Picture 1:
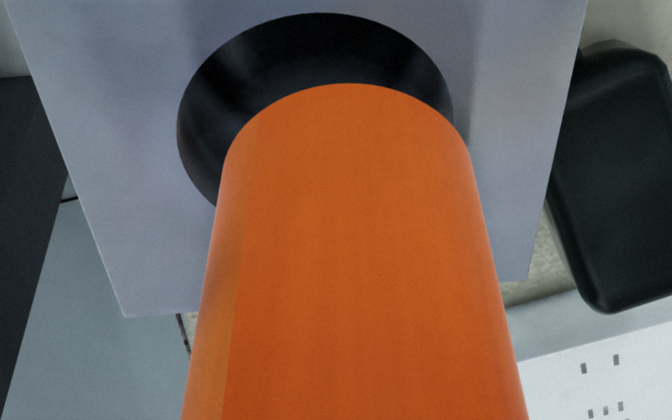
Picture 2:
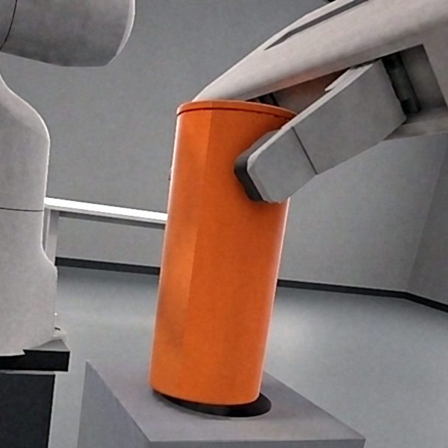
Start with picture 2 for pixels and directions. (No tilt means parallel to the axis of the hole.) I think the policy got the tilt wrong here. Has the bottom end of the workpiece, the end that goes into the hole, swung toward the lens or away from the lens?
toward

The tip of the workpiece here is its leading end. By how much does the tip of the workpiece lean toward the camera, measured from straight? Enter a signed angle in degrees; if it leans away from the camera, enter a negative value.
5°

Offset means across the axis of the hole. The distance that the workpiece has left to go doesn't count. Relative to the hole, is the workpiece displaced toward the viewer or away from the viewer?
Toward the viewer

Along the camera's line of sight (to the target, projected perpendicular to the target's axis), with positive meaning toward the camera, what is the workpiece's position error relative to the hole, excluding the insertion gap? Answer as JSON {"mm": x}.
{"mm": 8.0}

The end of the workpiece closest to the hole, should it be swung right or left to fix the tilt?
It should be swung left.

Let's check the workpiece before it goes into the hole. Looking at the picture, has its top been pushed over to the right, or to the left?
Left

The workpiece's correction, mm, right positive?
4.9 mm

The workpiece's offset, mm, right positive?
-4.9 mm
